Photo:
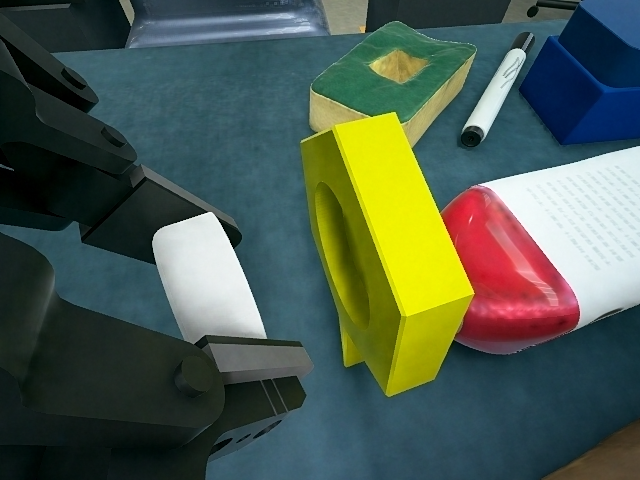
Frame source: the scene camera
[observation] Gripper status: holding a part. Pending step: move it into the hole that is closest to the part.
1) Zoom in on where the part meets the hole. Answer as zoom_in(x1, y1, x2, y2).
zoom_in(90, 110, 380, 400)
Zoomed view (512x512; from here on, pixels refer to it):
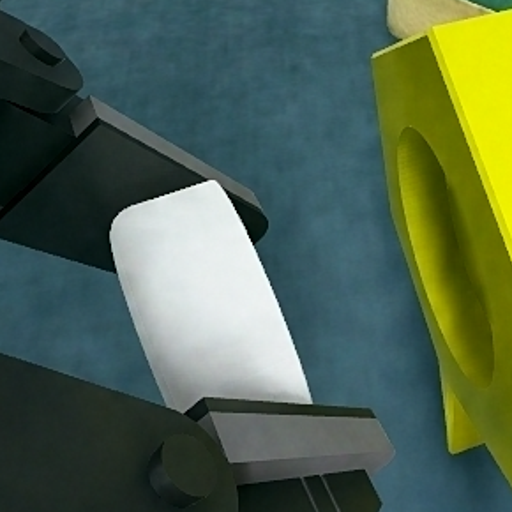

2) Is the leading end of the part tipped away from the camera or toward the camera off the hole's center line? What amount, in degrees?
away, 12°

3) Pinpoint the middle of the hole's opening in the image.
(438, 258)

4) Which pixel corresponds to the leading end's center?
(262, 310)

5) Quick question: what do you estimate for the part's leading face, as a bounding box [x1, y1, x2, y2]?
[211, 179, 319, 442]

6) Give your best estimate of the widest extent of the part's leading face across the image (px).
282 px

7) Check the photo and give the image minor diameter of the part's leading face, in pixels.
28 px

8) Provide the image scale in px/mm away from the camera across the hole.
1.3

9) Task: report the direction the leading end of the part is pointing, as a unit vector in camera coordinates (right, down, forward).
[0.86, -0.34, 0.37]

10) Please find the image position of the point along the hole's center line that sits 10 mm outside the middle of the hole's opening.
(378, 275)

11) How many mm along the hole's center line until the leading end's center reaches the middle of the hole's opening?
28.1 mm

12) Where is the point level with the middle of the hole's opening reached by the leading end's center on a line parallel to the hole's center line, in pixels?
(438, 258)

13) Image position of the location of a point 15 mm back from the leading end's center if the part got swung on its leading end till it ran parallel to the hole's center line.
(159, 340)
